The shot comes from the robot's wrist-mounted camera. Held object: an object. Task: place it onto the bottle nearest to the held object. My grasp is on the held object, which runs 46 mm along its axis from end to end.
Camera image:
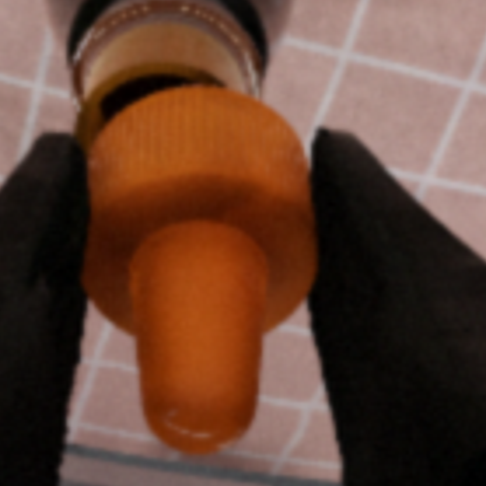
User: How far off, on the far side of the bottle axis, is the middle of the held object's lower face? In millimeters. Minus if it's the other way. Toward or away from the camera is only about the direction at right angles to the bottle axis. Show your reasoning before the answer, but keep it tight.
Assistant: Leading end at (197,181), bottle at (162,142)
Gap along the axis ≈ 3.3 mm
Pushed straight on, it lands at (197,168)
Its miss has a component of 25.7 px farther from the camera
Scale that way ≈ 6.01 px/mm
Offset = 25.7 / 6.01 = 4.3 mm
So: +4.3
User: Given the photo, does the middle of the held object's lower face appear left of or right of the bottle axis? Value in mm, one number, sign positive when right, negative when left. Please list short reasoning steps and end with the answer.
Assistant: Leading end at (197,181), bottle at (162,142)
Gap along the axis ≈ 3.3 mm
Pushed straight on, it lands at (197,168)
Its miss has a component of 35.2 px right
Scale that way ≈ 7.02 px/mm
Offset = 35.2 / 7.02 = 5.0 mm
So: +5.0
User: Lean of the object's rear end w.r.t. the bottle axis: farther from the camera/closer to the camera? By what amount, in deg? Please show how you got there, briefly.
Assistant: Leading end at (197,181)
30 mm back along its center line: (201,332)
If it were straight, that would be at (200,323)
The difference has a component of 9.1 px farther from the camera
At about 6.52 px/mm, that's 9.1 / 6.52 = 1.4 mm
Its rear end leans asin(1.4 / 30) = 3° that way, so its leading end points closer to the camera
So: Farther, 3 deg
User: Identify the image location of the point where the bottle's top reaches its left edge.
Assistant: (72,141)
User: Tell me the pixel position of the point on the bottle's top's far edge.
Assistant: (162,216)
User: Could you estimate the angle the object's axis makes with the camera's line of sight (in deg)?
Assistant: 35 deg
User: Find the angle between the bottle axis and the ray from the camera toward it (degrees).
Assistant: 30 deg
